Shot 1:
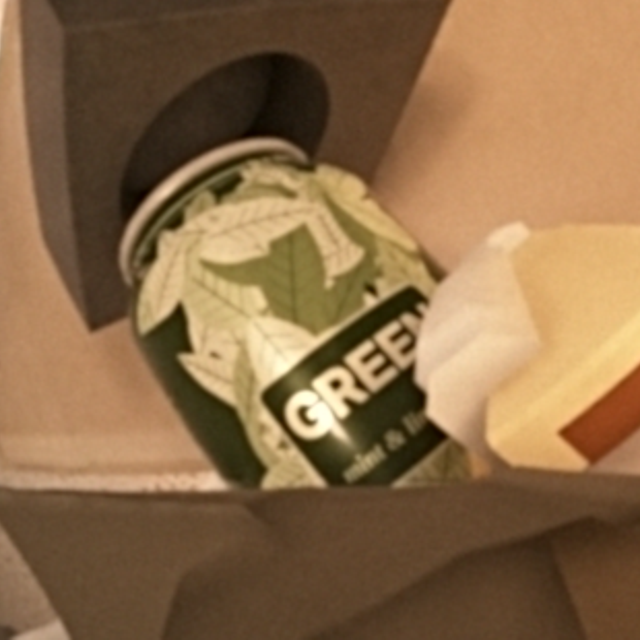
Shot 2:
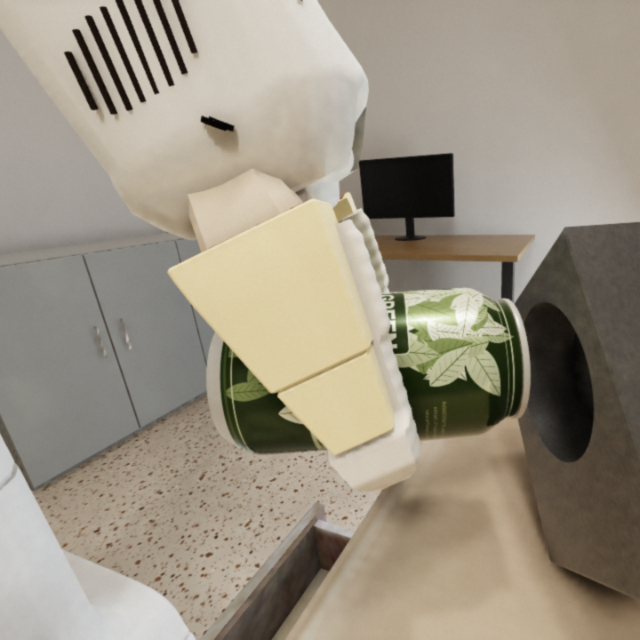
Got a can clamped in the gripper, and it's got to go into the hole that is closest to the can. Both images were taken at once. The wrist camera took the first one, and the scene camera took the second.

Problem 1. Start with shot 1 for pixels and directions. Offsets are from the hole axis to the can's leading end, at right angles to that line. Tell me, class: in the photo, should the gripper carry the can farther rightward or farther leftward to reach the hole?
It should carry it farther rightward.
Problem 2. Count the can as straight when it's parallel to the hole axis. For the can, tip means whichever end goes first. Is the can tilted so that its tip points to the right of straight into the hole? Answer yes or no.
yes
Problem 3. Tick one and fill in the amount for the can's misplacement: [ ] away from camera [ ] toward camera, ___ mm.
Toward camera, 4 mm
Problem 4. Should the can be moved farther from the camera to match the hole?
Yes
